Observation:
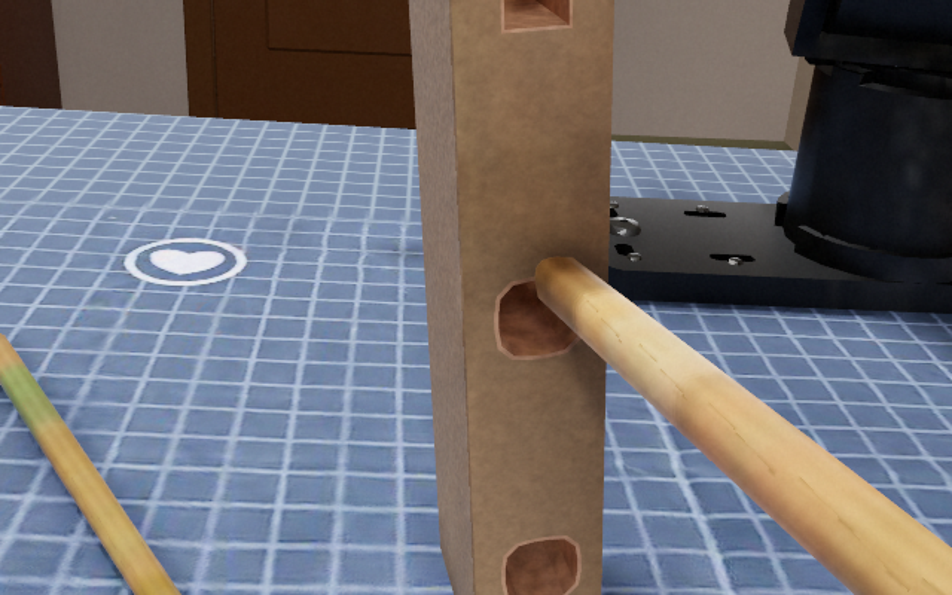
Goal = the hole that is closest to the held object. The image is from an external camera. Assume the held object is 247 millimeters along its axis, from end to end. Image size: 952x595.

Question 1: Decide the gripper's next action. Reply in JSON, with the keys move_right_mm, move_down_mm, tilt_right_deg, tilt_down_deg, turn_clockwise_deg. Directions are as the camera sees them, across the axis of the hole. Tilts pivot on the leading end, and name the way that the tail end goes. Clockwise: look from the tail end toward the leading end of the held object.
{"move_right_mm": -1.3, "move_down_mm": 7.9, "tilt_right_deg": -2, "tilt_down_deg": 9, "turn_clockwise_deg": 0}
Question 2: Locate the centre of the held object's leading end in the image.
(552, 275)
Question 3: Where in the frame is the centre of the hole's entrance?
(539, 318)
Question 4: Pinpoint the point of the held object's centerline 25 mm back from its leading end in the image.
(611, 325)
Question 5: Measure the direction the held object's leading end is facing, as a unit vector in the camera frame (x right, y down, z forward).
[-0.23, -0.27, 0.93]
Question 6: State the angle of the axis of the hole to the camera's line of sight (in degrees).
30
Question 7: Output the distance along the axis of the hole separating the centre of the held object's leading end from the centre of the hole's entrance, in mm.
2
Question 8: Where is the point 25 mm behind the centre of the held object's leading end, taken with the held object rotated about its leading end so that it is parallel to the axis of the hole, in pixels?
(604, 353)
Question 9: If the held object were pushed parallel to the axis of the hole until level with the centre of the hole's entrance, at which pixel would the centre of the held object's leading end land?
(549, 269)
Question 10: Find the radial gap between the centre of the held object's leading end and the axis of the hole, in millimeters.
8
